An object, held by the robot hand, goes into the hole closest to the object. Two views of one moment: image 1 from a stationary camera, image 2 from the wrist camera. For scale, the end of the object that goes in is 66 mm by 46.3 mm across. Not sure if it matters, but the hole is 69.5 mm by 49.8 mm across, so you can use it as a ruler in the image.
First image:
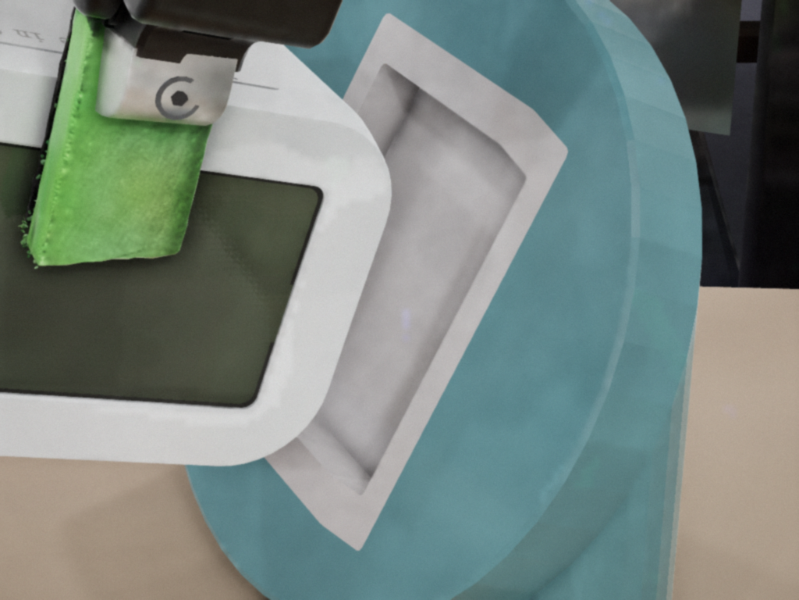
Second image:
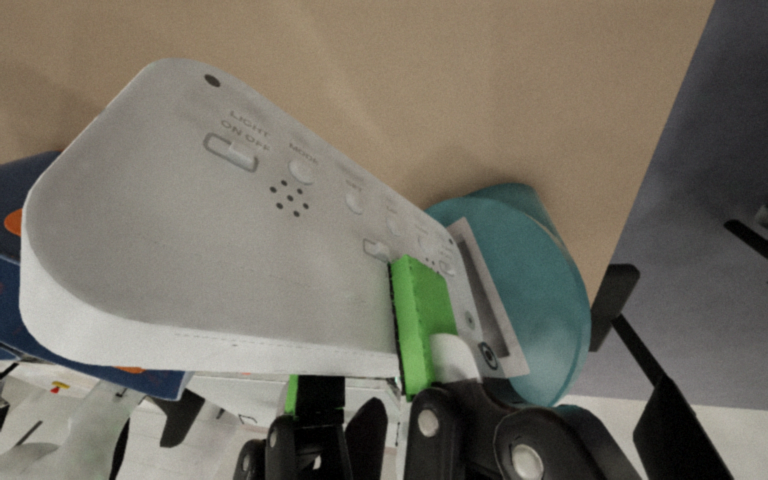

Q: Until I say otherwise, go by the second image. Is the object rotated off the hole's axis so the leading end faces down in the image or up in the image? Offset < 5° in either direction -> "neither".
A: Down
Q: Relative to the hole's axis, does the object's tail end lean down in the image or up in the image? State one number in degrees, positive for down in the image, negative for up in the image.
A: -11
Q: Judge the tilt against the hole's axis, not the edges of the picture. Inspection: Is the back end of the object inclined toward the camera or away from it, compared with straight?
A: The back end is inclined 4° toward the camera.
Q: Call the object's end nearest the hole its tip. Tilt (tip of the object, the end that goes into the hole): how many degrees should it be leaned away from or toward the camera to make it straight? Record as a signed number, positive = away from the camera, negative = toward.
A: -4°
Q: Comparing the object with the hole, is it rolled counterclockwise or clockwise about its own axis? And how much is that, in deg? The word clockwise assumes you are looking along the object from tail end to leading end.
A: 1° clockwise
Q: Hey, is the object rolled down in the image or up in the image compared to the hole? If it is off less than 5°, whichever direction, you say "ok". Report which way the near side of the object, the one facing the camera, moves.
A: ok
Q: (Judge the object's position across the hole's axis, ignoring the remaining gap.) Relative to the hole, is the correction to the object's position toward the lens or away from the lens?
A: Away from the lens
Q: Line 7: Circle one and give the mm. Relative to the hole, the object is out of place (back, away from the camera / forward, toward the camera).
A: Forward, toward the camera, 2.0 mm
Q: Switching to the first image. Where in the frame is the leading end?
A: x=313, y=250
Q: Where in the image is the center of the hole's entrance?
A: x=371, y=275
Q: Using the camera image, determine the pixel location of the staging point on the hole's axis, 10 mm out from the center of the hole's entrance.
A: x=330, y=265
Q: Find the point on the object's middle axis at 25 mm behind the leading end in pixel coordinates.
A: x=188, y=235
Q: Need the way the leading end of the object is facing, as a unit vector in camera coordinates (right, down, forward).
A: [0.85, 0.09, 0.51]
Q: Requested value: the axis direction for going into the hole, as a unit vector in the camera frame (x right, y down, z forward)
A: [0.74, 0.18, 0.65]
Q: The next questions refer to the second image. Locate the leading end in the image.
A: x=435, y=303
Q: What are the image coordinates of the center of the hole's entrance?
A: x=447, y=302
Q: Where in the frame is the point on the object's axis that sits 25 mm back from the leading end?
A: x=406, y=293
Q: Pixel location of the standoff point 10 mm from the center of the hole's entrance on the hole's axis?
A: x=436, y=302
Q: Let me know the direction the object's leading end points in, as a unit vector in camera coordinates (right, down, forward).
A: [0.69, 0.36, 0.63]
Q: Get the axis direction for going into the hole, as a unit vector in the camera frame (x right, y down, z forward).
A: [0.75, 0.17, 0.64]
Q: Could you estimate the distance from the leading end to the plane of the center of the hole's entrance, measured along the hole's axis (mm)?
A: 13.8
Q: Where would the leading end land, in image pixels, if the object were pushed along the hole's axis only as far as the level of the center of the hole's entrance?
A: x=450, y=304
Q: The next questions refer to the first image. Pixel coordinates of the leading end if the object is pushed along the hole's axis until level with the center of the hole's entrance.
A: x=370, y=265
